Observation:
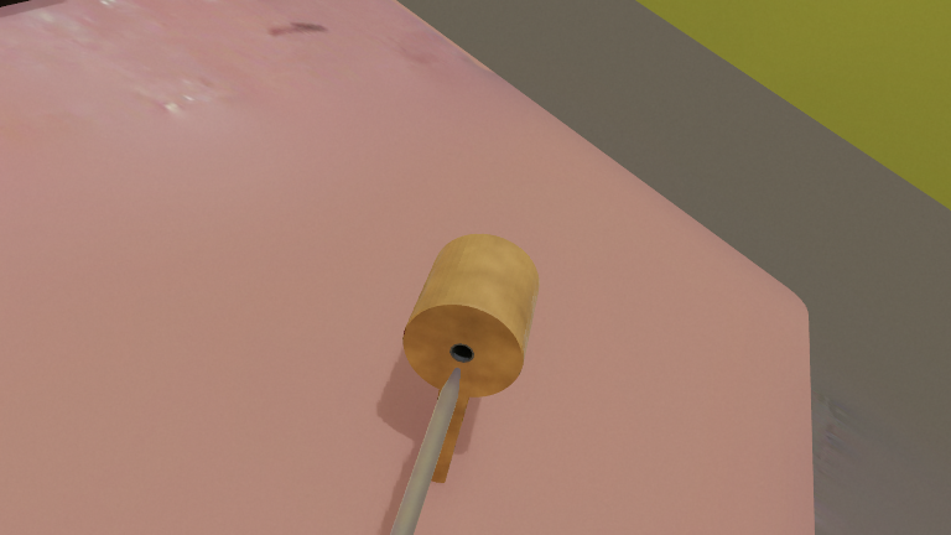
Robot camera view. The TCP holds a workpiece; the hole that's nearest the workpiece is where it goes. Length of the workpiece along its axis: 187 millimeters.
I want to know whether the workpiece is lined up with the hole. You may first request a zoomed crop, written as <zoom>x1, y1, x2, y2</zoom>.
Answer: <zoom>340, 310, 520, 490</zoom>
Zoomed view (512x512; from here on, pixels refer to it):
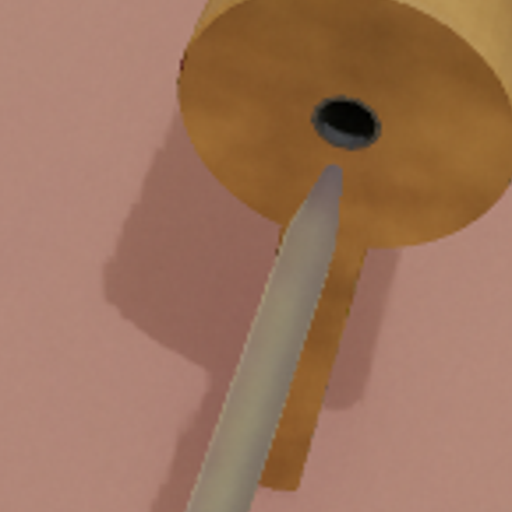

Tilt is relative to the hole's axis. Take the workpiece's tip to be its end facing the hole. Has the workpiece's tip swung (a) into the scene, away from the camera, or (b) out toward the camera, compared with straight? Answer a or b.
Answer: b

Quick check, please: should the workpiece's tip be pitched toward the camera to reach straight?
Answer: No

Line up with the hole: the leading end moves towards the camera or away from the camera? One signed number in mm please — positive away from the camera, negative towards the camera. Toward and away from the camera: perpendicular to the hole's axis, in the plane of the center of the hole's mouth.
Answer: -2.3

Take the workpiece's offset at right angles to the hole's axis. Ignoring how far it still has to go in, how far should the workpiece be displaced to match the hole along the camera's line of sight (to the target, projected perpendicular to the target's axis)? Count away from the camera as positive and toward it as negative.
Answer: -2.3 mm
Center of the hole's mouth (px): (346, 123)
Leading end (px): (334, 171)
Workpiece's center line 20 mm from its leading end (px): (270, 358)
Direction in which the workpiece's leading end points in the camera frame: [0.21, -0.58, 0.79]
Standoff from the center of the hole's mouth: 3.5 mm
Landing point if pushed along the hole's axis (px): (343, 143)
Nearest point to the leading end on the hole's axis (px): (337, 151)
